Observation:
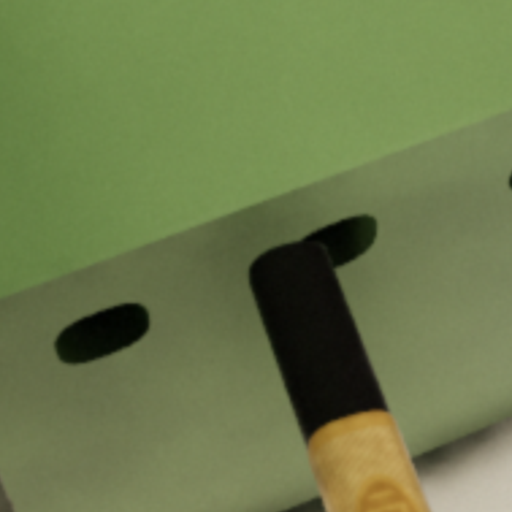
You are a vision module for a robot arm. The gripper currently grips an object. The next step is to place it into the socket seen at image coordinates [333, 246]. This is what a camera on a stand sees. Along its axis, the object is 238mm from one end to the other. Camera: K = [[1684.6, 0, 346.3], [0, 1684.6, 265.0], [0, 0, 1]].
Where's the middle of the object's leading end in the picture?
[286, 262]
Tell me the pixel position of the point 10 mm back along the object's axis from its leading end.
[322, 361]
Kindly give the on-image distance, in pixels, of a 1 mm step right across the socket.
11.4
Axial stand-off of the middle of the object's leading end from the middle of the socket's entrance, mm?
4.1 mm
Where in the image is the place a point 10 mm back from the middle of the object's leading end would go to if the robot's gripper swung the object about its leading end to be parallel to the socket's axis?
[336, 365]
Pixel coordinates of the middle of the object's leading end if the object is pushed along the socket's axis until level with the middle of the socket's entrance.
[266, 222]
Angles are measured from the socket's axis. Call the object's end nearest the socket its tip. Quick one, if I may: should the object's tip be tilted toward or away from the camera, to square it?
Toward
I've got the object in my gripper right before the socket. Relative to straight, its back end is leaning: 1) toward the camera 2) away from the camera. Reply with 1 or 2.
1
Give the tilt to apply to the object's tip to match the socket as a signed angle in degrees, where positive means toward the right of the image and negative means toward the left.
-5°
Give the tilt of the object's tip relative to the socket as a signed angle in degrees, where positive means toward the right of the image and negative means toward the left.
+5°
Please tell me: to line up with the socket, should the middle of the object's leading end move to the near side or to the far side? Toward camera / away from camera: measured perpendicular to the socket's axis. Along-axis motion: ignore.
far side
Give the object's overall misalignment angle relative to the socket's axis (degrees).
10
